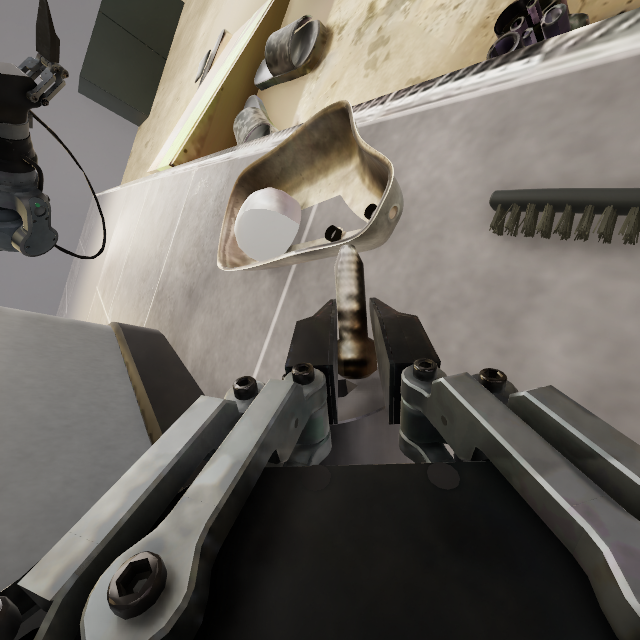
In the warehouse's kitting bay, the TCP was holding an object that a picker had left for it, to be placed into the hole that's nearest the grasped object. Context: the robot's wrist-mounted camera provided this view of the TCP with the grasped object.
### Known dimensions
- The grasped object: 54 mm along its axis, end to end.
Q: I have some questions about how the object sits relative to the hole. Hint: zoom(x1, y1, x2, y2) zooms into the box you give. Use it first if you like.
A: zoom(280, 220, 500, 440)
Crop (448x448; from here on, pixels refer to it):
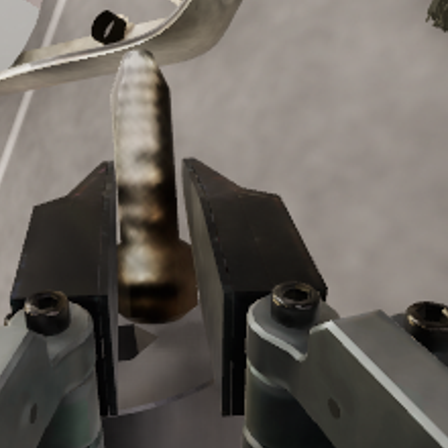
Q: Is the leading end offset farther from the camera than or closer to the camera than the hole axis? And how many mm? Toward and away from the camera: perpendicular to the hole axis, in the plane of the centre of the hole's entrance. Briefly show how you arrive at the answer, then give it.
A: Leading end at x=154, y=318, hole at x=106, y=344
Gap along the axis ≈ 4.3 mm
Pushed straight in, it lands at x=158, y=338
Its miss has a component of 2.6 px closer to the camera
Scale that way ≈ 1.79 px/mm
Offset = 2.6 / 1.79 = 1.5 mm
So: closer, 1.5 mm
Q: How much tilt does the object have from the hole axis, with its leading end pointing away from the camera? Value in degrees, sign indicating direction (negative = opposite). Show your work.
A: If it were straight, the object would be seen about 70° from end-on
It's seen about 75° from end-on
Its back end leans 75 - 70 = 5° farther from the camera, so its leading end points closer to the camera
So: -5
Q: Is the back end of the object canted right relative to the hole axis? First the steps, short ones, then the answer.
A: Leading end at x=154, y=318
50 mm back along its center line: x=139, y=74
If it were straight, that would be at x=114, y=75
The difference has a component of 25.8 px right
At about 5.08 px/mm, that's 25.8 / 5.08 = 5.1 mm
Its back end leans asin(5.1 / 50) = 6° that way, so its leading end points left
So: yes
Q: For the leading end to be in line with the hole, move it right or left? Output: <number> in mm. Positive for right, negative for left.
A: -10.8
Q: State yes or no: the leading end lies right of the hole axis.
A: yes
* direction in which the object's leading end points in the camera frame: [0.07, 0.99, 0.07]
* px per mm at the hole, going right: 4.8
